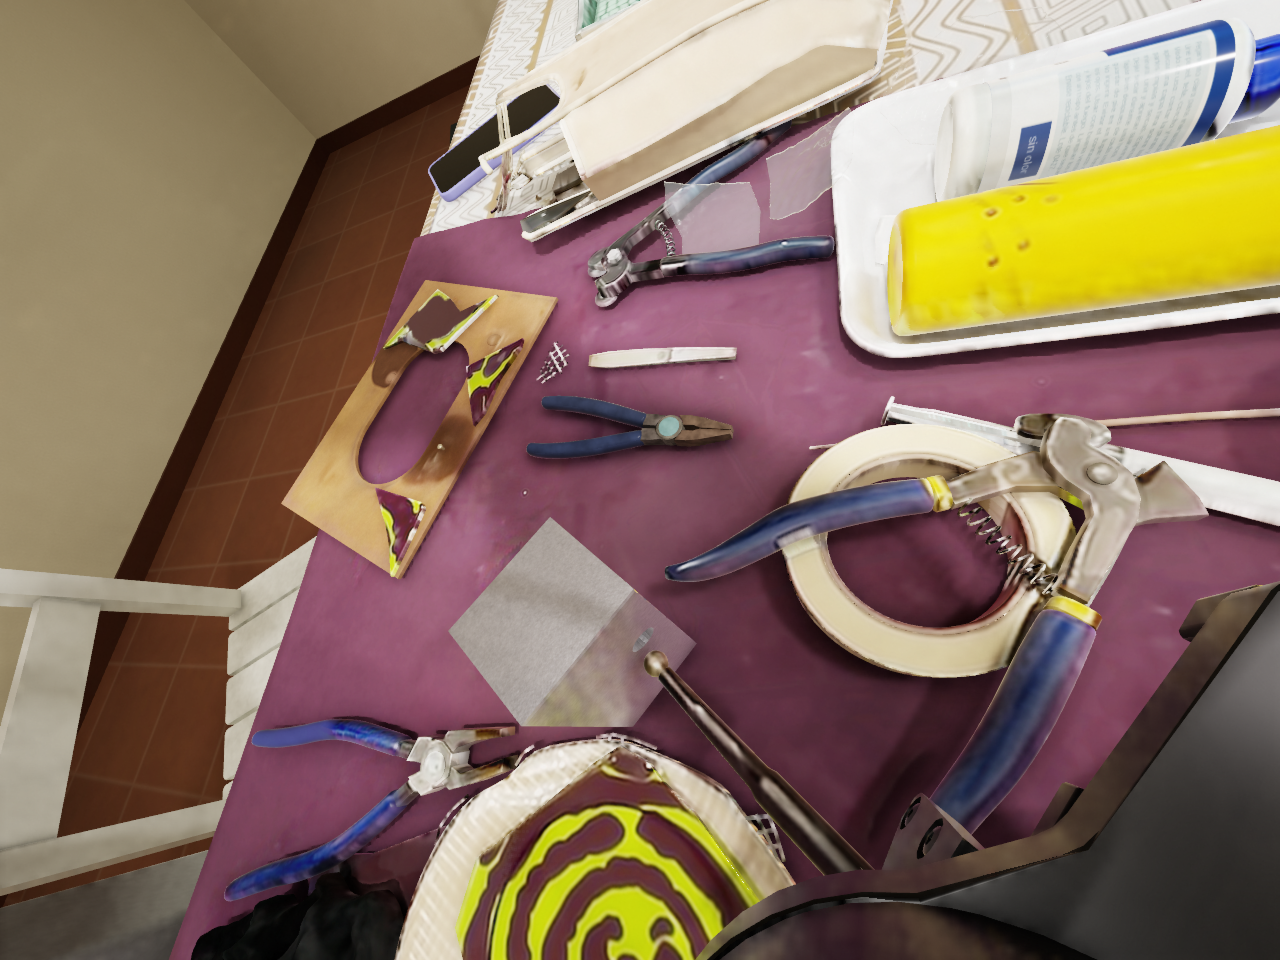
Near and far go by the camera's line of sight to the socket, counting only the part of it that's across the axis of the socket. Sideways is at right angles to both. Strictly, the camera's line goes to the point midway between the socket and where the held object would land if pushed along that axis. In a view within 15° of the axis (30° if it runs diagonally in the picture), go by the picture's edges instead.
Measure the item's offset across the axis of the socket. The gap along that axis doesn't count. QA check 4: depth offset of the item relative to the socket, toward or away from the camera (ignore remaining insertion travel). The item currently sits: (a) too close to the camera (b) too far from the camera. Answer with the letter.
b
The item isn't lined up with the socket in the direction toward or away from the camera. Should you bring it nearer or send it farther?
Nearer
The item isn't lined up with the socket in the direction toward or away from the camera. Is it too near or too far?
Too far
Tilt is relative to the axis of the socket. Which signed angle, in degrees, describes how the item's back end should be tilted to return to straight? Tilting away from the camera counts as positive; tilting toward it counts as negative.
+12°
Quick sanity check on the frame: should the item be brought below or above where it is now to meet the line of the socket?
Above
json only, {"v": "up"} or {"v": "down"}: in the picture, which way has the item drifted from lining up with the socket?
{"v": "down"}
